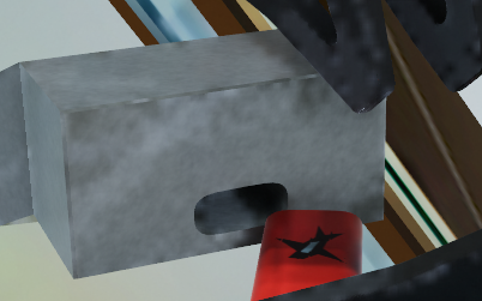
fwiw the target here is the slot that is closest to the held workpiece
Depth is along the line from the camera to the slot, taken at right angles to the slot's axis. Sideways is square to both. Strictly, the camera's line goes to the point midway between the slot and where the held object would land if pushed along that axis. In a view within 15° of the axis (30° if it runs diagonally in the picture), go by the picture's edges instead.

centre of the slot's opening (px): (241,208)
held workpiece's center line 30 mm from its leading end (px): (308,284)
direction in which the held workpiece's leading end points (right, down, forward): [0.09, -0.38, 0.92]
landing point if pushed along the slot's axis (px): (305,218)
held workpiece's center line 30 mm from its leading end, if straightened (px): (371,277)
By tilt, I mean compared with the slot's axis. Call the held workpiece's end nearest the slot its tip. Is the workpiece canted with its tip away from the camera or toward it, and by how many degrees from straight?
Tip away from the camera, 19°
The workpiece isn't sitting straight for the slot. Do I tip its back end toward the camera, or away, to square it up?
Away
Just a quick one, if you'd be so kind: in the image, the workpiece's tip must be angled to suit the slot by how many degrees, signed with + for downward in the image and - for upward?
+21°
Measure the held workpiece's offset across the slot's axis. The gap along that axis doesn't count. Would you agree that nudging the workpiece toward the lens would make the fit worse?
No
